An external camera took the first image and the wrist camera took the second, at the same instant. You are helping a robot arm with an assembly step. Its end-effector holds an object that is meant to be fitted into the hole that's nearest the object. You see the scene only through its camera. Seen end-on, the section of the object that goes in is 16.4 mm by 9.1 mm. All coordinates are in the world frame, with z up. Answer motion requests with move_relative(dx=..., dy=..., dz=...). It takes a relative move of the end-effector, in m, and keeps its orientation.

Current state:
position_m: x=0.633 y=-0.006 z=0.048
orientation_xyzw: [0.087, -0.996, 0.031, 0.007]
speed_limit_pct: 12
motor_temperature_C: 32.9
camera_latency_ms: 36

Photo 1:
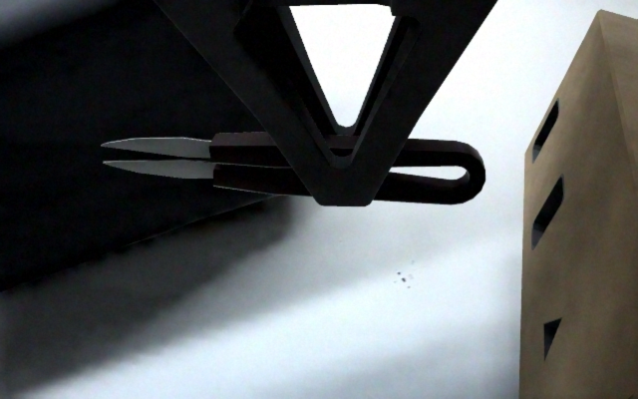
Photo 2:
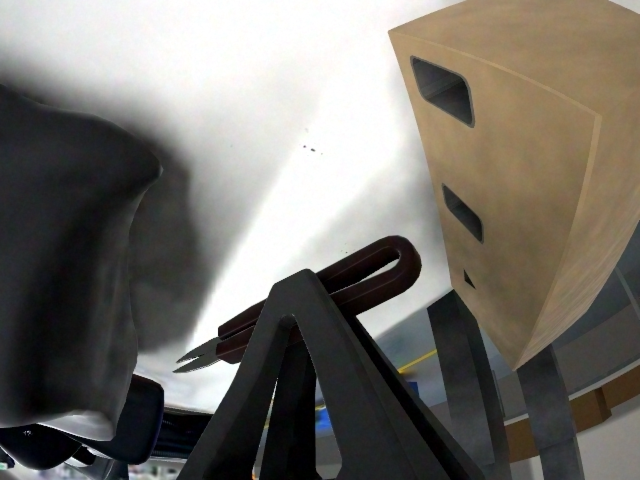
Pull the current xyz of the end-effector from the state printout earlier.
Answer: x=0.633 y=-0.006 z=0.048

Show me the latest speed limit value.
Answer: 12%
